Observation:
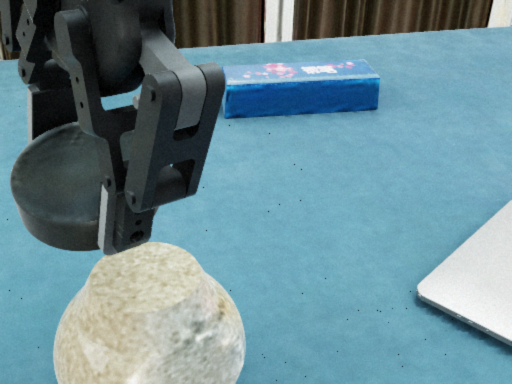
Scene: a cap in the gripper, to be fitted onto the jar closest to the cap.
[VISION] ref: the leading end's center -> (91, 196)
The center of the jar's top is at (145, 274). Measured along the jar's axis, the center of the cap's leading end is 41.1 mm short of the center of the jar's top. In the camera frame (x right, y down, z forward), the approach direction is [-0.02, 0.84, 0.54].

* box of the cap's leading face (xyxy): [19, 147, 161, 251]
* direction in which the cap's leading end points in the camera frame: [-0.03, 0.68, 0.74]
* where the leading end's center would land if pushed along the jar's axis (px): (100, 264)
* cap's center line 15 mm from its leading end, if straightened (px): (87, 168)

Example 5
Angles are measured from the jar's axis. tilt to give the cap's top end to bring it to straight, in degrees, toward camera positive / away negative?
-15°

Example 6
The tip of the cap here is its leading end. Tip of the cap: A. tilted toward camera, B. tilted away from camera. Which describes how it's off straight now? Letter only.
B

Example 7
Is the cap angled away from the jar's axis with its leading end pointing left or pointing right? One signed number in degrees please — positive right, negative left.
3

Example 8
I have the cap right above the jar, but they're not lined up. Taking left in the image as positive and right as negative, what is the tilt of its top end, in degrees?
3°

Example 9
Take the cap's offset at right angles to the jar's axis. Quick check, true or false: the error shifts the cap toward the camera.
False

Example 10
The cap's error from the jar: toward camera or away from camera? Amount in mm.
Away from camera, 12 mm.
